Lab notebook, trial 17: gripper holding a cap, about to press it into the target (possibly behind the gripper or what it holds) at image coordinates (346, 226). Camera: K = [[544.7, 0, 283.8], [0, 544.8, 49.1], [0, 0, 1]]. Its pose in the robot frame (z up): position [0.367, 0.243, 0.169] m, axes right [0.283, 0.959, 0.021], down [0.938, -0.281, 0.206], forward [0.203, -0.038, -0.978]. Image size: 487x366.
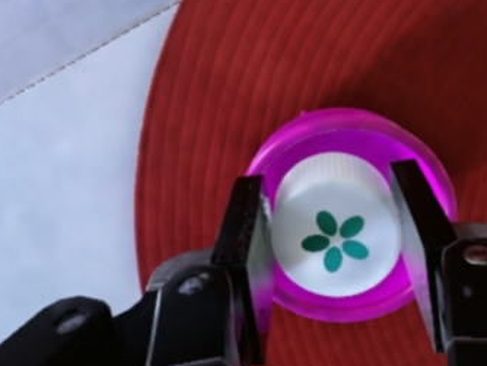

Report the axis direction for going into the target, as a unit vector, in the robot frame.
[0.00, 0.00, -1.00]
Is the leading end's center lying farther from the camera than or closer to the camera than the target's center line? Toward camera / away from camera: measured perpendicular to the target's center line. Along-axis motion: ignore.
Closer
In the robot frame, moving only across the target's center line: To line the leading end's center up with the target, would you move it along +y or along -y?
+y
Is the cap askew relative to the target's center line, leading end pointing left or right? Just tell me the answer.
Right
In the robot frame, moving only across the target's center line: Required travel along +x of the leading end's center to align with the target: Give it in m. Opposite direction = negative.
0.009
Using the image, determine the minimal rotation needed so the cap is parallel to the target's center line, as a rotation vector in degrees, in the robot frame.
[-4, 2, 0]
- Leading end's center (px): [333, 206]
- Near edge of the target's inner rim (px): [323, 132]
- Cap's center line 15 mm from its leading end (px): [336, 238]
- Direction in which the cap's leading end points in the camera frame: [0.05, -0.20, 0.98]
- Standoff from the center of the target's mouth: 0.005 m
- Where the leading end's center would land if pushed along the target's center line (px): [331, 197]
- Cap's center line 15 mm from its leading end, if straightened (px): [340, 238]
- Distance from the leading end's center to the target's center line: 0.009 m
